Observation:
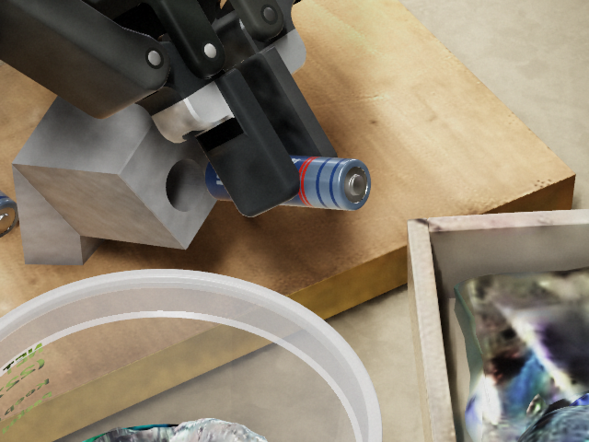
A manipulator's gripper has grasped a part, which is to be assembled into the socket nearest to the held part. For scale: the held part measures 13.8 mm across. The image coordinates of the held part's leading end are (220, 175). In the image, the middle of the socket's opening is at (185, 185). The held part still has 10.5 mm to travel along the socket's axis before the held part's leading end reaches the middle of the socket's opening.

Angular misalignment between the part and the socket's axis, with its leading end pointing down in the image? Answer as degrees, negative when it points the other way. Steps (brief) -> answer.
Leading end at (220, 175)
50 mm back along its center line: (357, 185)
If it were straight, that would be at (350, 188)
The difference has a component of 4.1 px up in the image
At about 3.78 px/mm, that's 4.1 / 3.78 = 1.1 mm
Its rear end leans asin(1.1 / 50) = 1° that way, so its leading end points down in the image
Answer: 1

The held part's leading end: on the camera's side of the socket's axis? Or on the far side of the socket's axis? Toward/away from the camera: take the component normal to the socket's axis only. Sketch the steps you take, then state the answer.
Leading end at (220, 175), socket at (185, 185)
Gap along the axis ≈ 10.5 mm
Pushed straight in, it lands at (195, 173)
Its miss has a component of 8.4 px away from the camera
Scale that way ≈ 2.6 px/mm
Offset = 8.4 / 2.6 = 3.2 mm
Answer: far side

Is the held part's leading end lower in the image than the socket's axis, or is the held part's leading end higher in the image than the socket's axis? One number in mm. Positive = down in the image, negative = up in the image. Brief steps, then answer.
Leading end at (220, 175), socket at (185, 185)
Gap along the axis ≈ 10.5 mm
Pushed straight in, it lands at (195, 173)
Its miss has a component of 13.0 px up in the image
Scale that way ≈ 3.53 px/mm
Offset = 13.0 / 3.53 = 3.7 mm
Answer: -3.7

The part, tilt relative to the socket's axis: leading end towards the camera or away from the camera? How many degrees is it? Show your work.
If it were straight, the part would be seen about 43° from end-on
It's seen about 47° from end-on
Its rear end leans 47 - 43 = 4° away from the camera, so its leading end points towards the camera
Answer: towards, 4°
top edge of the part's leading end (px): (222, 151)
